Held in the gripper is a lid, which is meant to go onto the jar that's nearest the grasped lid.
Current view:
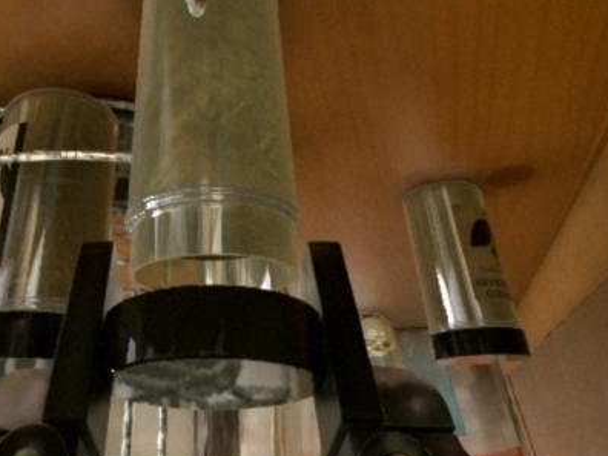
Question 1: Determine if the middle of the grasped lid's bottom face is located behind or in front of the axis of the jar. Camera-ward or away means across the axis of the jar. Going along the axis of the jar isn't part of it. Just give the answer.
in front
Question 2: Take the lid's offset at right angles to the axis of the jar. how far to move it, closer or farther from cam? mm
farther, 9.7 mm
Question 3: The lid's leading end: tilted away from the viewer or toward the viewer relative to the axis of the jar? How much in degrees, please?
away, 8.1°
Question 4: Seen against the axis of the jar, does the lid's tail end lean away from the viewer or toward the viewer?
toward
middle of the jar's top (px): (213, 278)
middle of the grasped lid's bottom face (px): (212, 324)
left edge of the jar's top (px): (128, 279)
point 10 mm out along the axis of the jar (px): (213, 322)
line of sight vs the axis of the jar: 75.8°
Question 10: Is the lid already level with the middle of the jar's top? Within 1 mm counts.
no
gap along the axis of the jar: 12.2 mm
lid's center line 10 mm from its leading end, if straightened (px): (213, 377)
